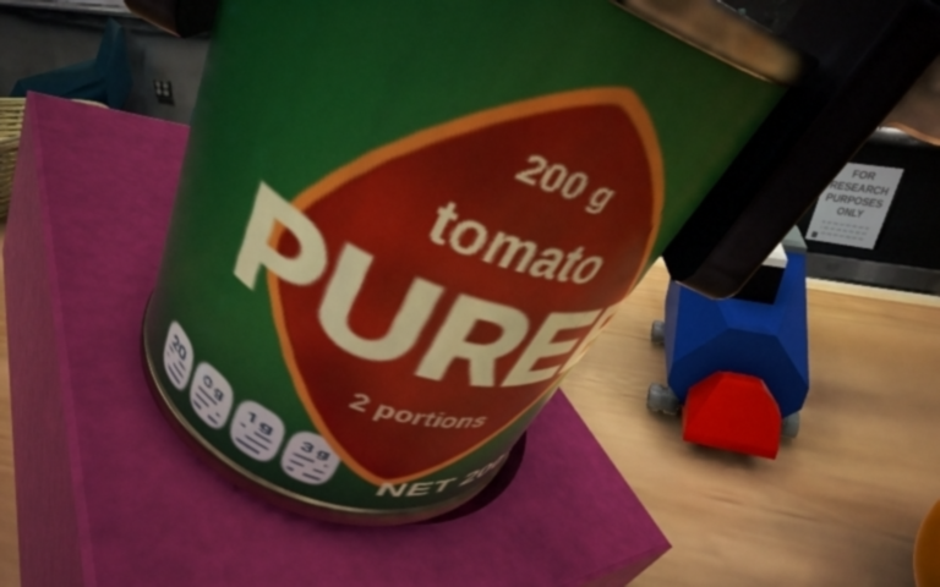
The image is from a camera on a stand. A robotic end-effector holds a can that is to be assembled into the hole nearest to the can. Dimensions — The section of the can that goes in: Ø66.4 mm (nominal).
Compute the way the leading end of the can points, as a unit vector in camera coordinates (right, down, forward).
[-0.43, 0.73, 0.52]
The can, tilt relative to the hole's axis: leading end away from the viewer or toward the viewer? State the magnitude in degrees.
Away, 2°
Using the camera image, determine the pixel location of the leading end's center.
(347, 356)
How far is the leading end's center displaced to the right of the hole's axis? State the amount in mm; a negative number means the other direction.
-3.7
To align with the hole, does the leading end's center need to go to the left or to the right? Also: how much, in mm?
Right, 3.7 mm
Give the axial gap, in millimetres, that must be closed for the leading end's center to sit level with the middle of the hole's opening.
2.7 mm
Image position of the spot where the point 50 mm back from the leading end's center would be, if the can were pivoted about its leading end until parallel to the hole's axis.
(485, 113)
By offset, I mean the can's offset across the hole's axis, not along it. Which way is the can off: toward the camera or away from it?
Toward the camera, 6.2 mm.
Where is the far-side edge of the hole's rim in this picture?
(415, 276)
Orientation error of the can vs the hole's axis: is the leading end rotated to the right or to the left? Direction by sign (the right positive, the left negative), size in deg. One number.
3
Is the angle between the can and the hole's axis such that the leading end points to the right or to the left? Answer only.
Right
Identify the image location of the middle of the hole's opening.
(370, 357)
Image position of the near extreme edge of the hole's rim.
(294, 494)
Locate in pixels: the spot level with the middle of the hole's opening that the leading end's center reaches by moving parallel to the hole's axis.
(341, 366)
